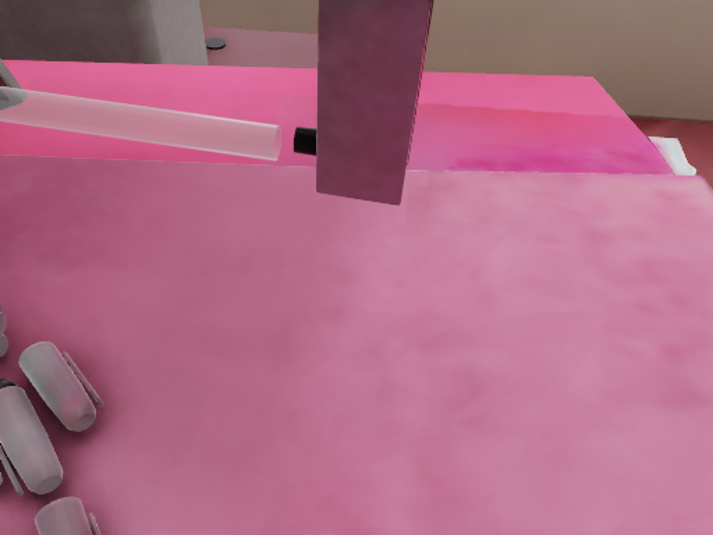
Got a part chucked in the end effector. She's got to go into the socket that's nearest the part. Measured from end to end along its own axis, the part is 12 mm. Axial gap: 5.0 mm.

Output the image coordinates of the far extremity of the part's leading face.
[298, 140]
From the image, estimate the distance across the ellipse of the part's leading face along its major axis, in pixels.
27
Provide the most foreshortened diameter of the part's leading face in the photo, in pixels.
5
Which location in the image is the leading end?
[296, 139]
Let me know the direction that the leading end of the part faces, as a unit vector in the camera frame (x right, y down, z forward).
[-0.99, -0.14, 0.07]
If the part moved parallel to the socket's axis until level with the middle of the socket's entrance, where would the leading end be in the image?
[277, 137]
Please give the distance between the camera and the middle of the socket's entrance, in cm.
17.4 cm
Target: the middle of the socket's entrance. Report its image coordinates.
[277, 143]
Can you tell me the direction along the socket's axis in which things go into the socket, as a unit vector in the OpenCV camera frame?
[-0.99, -0.15, 0.07]
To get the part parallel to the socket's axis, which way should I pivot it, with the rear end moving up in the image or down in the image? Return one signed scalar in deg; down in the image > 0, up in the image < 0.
1
